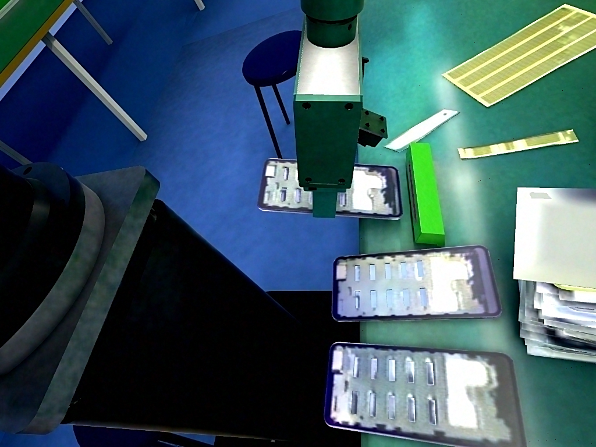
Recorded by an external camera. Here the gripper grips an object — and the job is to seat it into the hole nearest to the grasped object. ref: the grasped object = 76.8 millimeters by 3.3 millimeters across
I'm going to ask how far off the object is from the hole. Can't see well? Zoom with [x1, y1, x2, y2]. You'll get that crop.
[200, 20, 470, 290]
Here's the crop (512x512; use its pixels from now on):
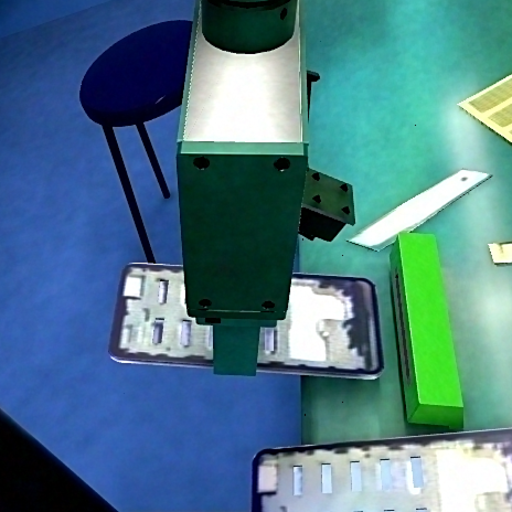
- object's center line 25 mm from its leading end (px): (339, 323)
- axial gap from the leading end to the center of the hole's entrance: 12.9 mm
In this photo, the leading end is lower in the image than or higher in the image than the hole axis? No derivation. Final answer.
lower
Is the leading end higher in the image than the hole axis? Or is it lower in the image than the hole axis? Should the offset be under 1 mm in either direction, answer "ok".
lower
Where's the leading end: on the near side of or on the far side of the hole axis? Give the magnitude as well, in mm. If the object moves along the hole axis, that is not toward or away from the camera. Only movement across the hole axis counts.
Can't tell exactly from this view: probably between 5.0 mm to the near side and 6.0 mm to the far side. I'd look again from closer, or from another side.
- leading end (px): (380, 326)
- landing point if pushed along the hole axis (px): (401, 328)
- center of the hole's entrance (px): (402, 323)
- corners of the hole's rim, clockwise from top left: (397, 272), (409, 374), (407, 379), (395, 278)
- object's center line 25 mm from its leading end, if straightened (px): (339, 323)
